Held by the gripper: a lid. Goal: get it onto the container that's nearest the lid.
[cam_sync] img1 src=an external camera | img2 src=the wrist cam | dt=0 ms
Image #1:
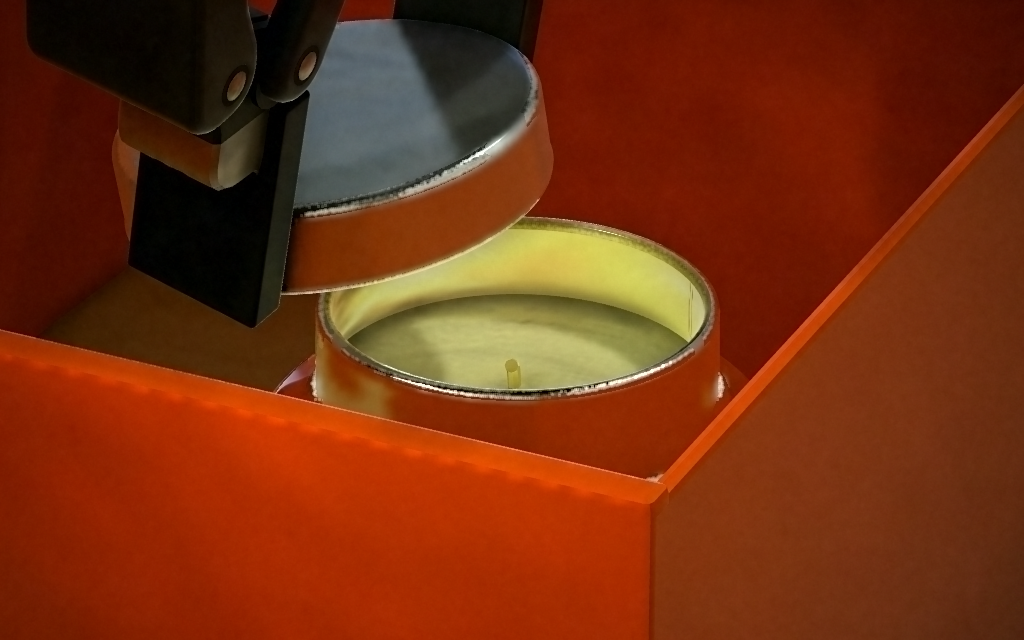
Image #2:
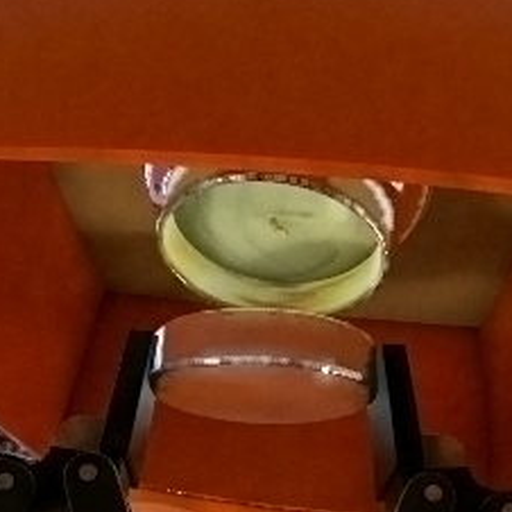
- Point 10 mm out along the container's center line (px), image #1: (518, 237)
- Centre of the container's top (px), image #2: (270, 261)
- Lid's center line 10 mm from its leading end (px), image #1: (328, 130)
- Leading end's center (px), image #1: (339, 191)
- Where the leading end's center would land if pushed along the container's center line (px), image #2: (268, 321)

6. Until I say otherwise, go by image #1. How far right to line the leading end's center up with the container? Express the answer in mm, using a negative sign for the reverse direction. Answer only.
25.9

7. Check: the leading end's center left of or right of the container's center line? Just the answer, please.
Left

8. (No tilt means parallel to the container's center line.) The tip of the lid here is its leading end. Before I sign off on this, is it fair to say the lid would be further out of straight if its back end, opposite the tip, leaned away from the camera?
No
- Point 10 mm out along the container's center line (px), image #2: (264, 295)
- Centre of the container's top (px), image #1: (517, 300)

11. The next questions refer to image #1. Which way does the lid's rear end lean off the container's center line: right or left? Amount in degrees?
8 degrees left

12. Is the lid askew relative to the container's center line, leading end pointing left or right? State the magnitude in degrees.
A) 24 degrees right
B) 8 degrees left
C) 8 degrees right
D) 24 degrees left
C
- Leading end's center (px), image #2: (263, 353)
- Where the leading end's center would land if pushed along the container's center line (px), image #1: (340, 257)
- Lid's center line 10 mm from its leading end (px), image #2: (261, 387)
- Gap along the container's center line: 10.8 mm

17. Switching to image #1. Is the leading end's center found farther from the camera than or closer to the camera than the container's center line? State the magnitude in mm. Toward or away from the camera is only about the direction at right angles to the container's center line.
14.4 mm farther

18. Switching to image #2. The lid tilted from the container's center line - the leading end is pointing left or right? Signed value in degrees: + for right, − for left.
-6

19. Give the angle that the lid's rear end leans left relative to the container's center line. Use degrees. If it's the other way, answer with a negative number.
-6
